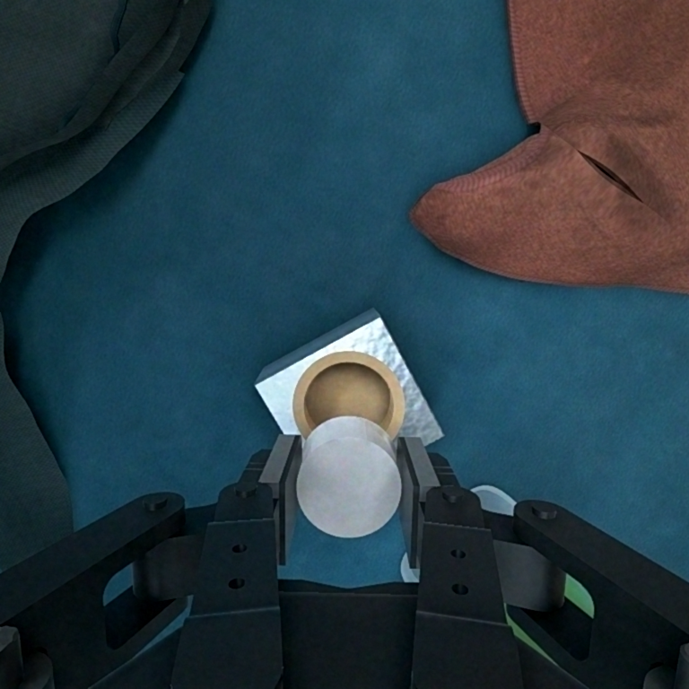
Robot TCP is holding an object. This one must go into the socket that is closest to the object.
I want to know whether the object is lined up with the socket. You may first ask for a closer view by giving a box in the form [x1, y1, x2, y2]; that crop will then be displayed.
[210, 260, 490, 540]
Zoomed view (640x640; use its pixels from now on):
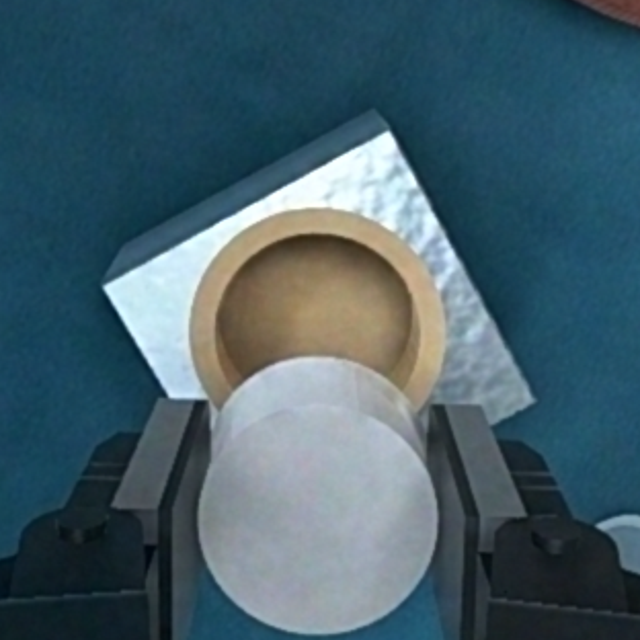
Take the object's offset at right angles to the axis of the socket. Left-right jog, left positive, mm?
-1.9 mm
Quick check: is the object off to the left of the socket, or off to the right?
It's off to the left.
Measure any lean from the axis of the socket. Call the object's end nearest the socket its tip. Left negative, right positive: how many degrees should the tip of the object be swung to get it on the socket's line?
-2.6°
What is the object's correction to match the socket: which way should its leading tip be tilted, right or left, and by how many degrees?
Left, 2.6 degrees
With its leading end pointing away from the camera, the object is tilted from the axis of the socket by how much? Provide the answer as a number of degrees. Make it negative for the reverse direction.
4.2
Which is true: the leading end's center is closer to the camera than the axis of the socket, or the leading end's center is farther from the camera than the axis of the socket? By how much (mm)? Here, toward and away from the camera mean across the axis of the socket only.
12.3 mm farther
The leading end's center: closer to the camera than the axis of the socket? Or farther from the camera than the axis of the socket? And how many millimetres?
12.3 mm farther
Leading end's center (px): (319, 469)
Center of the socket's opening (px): (317, 335)
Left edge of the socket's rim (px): (213, 346)
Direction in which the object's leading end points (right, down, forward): [0.02, -0.11, 0.99]
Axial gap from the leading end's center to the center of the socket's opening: 23.6 mm
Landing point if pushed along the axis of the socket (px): (313, 408)
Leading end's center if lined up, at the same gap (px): (324, 385)
